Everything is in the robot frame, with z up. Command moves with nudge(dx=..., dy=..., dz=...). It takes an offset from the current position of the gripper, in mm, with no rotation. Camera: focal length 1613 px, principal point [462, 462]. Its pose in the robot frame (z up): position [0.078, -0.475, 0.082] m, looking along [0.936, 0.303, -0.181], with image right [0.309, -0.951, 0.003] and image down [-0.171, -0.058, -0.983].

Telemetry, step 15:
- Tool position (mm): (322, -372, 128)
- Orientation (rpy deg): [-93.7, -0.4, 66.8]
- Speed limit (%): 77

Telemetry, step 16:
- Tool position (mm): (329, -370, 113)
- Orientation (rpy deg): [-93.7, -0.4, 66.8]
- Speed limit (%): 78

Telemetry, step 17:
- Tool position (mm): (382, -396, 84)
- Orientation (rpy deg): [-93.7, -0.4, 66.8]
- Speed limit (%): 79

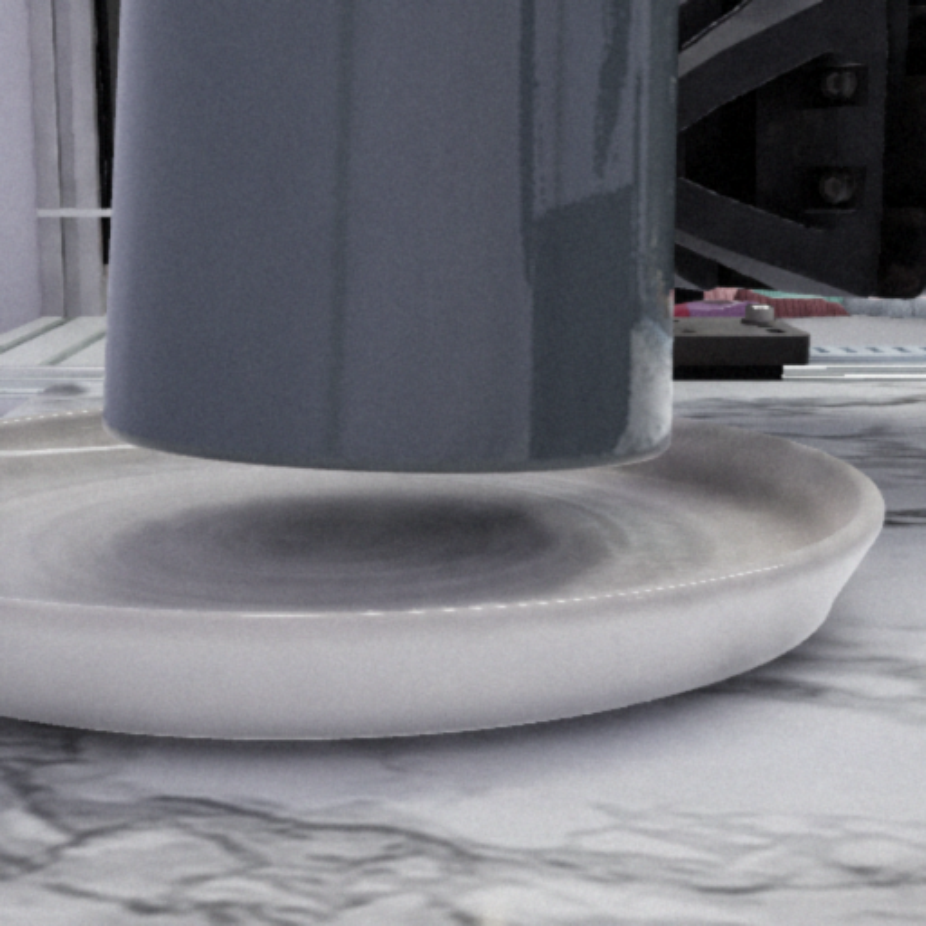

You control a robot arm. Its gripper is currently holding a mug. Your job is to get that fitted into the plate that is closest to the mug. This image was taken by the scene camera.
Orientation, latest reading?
[-93.7, -0.4, 66.8]
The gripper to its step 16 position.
nudge(dx=-53, dy=26, dz=29)
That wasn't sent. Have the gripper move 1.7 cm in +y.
nudge(dx=0, dy=17, dz=0)
